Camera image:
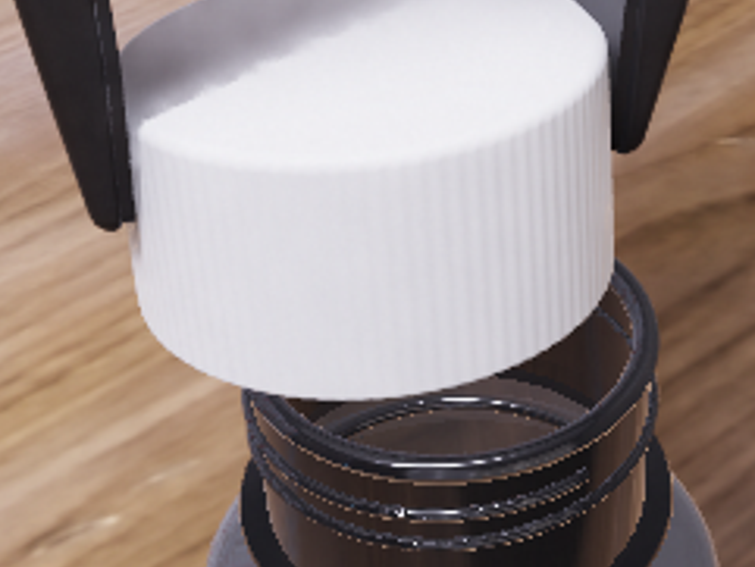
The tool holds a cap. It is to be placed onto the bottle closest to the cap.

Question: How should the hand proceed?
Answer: Tilt the cap's top 6° towards the camera, pivoting on its leading end. Move the cap 5.4 mm right and 3.0 mm towards the camera. Then slide it straight on.
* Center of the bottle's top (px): (447, 323)
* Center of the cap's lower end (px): (374, 263)
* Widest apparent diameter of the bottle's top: 423 px
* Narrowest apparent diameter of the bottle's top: 262 px
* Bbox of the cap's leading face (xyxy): [138, 156, 614, 402]
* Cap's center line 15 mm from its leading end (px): (357, 89)
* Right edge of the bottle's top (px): (658, 307)
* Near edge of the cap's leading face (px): (378, 401)
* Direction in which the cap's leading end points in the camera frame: [0.06, 0.93, 0.36]
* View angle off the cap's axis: 60°
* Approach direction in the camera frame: [0.04, 0.89, 0.45]
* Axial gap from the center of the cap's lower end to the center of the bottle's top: 4.0 mm
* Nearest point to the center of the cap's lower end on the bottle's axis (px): (445, 282)
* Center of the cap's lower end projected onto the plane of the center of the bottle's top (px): (378, 304)
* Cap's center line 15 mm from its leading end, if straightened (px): (362, 98)
